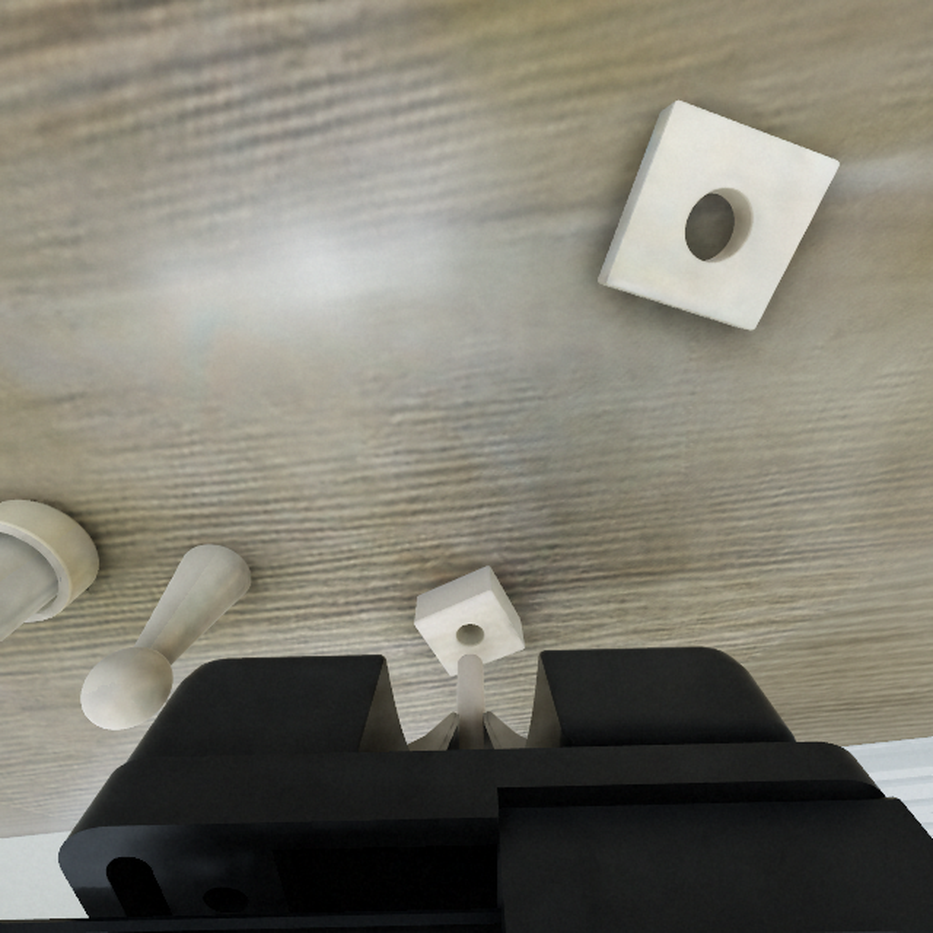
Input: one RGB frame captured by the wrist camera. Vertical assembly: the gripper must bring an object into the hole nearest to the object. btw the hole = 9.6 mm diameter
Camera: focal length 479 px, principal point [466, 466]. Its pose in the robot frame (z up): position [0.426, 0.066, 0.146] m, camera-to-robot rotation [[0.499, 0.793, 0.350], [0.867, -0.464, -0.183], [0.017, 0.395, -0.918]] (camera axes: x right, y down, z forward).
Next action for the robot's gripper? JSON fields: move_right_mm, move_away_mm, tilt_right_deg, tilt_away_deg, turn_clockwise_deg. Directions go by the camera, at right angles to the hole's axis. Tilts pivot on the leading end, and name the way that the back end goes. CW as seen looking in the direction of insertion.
{"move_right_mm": 0.3, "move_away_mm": -7.5, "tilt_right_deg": 1, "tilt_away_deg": 0, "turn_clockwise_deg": 0}
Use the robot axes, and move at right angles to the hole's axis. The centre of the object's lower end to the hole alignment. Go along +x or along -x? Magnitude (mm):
6 mm -x
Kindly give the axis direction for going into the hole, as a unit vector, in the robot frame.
[0.00, 0.00, -1.00]
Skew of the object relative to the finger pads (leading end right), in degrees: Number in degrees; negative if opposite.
0
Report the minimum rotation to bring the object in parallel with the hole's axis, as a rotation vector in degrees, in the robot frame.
[-1, 0, 0]
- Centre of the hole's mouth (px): [470, 636]
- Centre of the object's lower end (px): [470, 662]
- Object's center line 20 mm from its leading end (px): [470, 712]
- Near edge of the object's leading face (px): [469, 653]
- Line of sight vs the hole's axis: 43 deg
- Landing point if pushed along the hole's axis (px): [469, 652]
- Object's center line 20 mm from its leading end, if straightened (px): [471, 712]
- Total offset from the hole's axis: 8 mm
